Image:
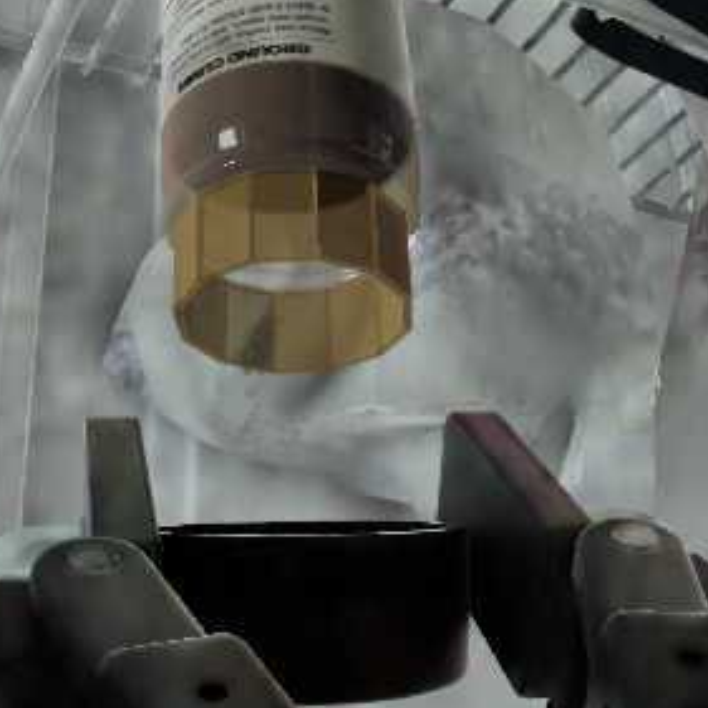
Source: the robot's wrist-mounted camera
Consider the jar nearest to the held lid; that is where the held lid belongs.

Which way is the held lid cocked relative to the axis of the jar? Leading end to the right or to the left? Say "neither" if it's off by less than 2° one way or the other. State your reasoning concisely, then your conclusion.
Leading end at (299, 527)
10 mm back along its center line: (299, 604)
If it were straight, that would be at (299, 601)
The difference has a component of 0.2 px to the right
At about 7.81 px/mm, that's 0.2 / 7.81 = 0.0 mm
Its back end leans asin(0.0 / 10) = 0° that way
Answer: neither
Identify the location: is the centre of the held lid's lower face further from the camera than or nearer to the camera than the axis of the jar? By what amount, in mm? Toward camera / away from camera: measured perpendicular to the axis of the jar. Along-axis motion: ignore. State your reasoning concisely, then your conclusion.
Leading end at (299, 527), jar at (294, 320)
Gap along the axis ≈ 43.0 mm
Pushed straight on, it lands at (294, 244)
Its miss has a component of 75.6 px nearer to the camera
Scale that way ≈ 3.41 px/mm
Offset = 75.6 / 3.41 = 22.2 mm
Answer: 22.2 mm nearer
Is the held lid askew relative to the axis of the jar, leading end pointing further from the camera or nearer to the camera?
Nearer
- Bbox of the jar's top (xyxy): [174, 256, 413, 374]
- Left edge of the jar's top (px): (174, 322)
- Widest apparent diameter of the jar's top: 240 px
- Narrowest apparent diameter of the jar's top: 118 px
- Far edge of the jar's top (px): (295, 375)
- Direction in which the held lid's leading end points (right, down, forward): [0.00, -1.00, 0.08]
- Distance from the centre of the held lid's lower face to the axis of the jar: 22.2 mm
